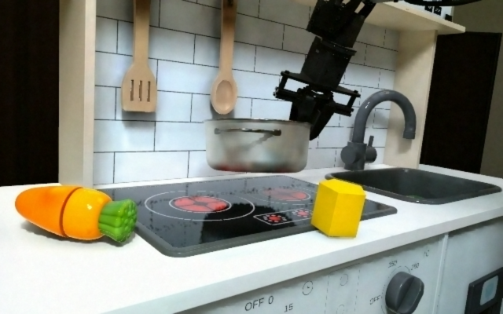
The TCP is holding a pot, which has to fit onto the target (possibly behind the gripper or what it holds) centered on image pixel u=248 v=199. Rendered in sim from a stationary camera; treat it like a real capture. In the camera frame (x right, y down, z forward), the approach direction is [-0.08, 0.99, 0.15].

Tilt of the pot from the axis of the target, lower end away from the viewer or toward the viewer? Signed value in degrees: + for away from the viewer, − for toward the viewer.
-8

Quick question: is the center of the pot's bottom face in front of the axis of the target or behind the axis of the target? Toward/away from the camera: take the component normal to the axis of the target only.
Behind

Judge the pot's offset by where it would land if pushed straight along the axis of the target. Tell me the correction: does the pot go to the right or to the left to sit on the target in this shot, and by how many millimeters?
To the left, 6.2 millimeters

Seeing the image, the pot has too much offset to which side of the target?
The right

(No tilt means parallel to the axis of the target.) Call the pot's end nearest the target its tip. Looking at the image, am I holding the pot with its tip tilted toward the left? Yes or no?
No

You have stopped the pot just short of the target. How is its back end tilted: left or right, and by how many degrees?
Left, 3°

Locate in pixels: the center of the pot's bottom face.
(256, 170)

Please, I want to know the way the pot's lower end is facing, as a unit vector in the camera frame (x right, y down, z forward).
[-0.03, 1.00, 0.01]
